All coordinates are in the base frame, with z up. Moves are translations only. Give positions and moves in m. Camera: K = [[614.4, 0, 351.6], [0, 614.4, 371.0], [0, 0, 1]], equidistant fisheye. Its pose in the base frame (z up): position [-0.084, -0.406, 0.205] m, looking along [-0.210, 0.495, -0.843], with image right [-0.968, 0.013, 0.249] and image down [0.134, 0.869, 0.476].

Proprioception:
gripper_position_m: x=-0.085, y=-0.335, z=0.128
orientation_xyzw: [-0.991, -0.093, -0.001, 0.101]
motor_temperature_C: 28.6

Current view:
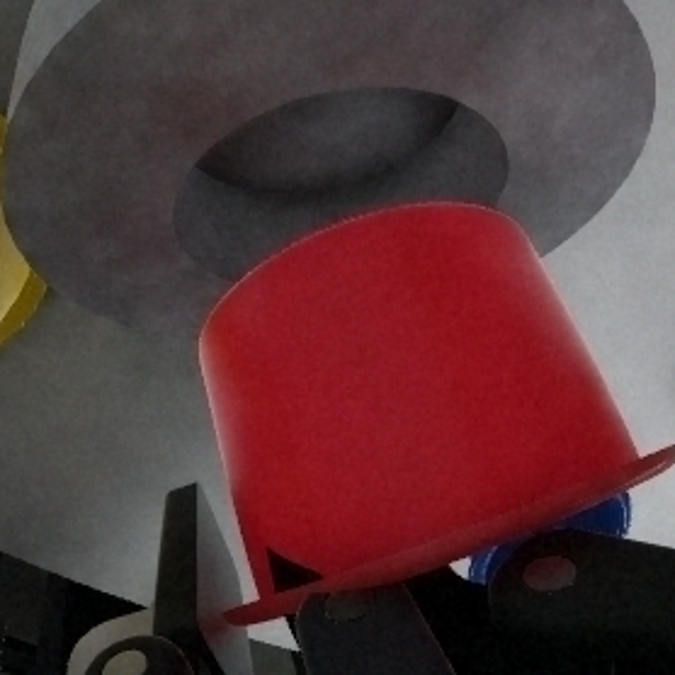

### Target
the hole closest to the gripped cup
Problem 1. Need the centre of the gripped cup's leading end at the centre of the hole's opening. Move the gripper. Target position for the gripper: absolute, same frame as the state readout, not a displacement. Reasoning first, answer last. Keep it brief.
Now at x=-0.085, y=-0.335, z=0.128
Move by x=0.000, y=-0.012, z=-0.013
x: -0.085 + 0.000 = -0.085
y: -0.335 - 0.012 = -0.347
z: 0.128 - 0.013 = 0.115
=> x=-0.085, y=-0.347, z=0.115
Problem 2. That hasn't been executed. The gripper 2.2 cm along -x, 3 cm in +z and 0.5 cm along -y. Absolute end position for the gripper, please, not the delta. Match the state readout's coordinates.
x=-0.107, y=-0.340, z=0.158
